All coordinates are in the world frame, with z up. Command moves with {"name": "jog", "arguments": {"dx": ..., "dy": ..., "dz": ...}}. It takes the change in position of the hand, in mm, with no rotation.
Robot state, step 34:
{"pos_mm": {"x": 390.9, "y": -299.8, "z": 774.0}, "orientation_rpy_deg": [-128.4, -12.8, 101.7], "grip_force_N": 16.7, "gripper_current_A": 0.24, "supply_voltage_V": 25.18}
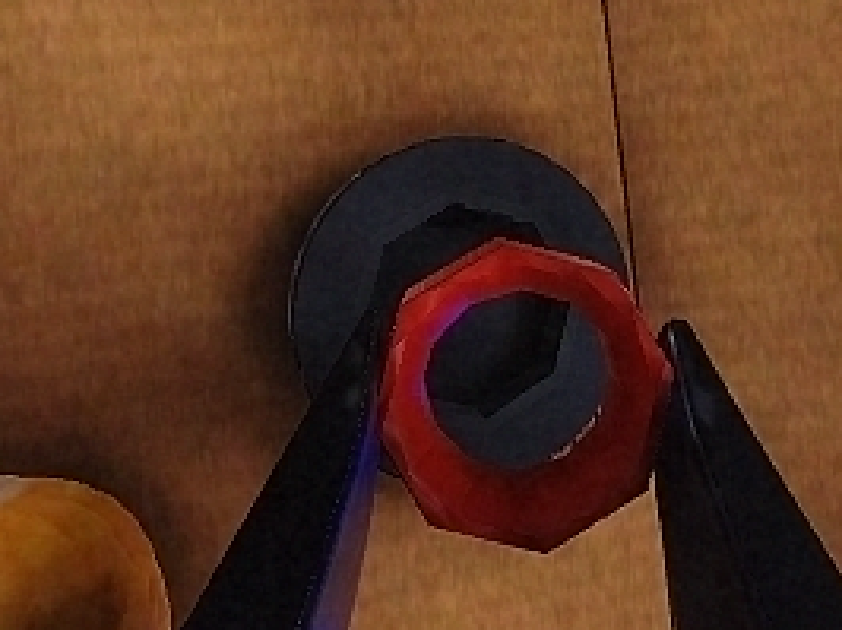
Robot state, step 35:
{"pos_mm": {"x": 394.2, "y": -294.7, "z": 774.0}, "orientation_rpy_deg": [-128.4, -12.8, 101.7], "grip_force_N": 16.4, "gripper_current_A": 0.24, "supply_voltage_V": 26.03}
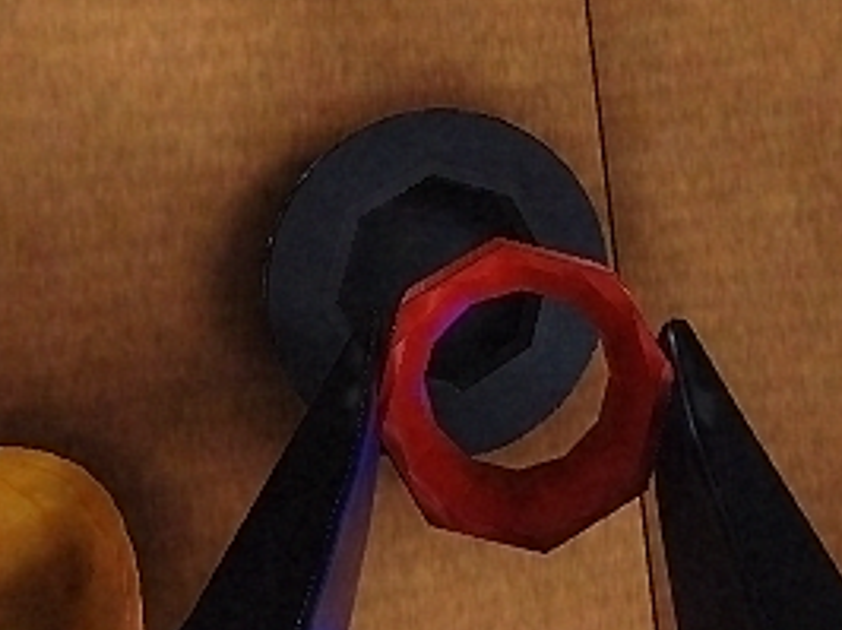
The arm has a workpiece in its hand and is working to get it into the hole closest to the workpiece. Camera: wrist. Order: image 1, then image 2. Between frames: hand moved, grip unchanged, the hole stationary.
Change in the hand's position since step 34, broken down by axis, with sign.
{"x": 3.3, "y": 5.1, "z": 0.0}
